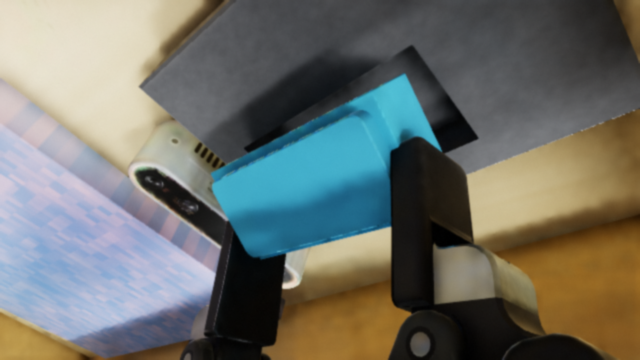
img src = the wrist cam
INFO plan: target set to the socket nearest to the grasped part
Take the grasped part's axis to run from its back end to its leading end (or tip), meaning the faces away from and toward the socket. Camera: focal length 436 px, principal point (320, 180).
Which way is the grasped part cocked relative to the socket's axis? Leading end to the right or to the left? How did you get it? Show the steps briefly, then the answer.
Leading end at (339, 165)
20 mm back along its center line: (302, 192)
If it were straight, that would be at (326, 215)
The difference has a component of 28.5 px to the left
At about 3.7 px/mm, that's 28.5 / 3.7 = 7.7 mm
Its back end leans asin(7.7 / 20) = 23° that way, so its leading end points to the right
Answer: right

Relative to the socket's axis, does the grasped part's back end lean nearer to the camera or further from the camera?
nearer

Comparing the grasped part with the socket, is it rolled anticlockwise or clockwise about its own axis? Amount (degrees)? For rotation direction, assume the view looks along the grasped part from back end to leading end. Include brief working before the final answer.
Across its leading end, its midline runs from (315, 118) to (362, 211)
Matched to the socket, that would run from (314, 119) to (363, 211)
So it's rolled about 1° clockwise
Answer: 1° clockwise

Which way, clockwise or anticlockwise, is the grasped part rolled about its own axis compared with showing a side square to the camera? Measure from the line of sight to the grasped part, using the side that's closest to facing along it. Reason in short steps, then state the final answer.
Across its leading end, its midline runs from (315, 118) to (362, 211)
Square to the camera, that would run from (308, 123) to (370, 208)
So it's rolled about 12° clockwise
Answer: clockwise

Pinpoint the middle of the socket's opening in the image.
(351, 143)

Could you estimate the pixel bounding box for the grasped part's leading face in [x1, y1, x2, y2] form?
[249, 72, 457, 232]

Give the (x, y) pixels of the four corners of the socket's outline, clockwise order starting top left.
(243, 148), (412, 44), (479, 138), (311, 210)

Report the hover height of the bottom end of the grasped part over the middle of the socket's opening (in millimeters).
12.3

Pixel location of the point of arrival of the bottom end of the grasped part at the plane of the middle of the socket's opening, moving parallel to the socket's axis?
(345, 140)
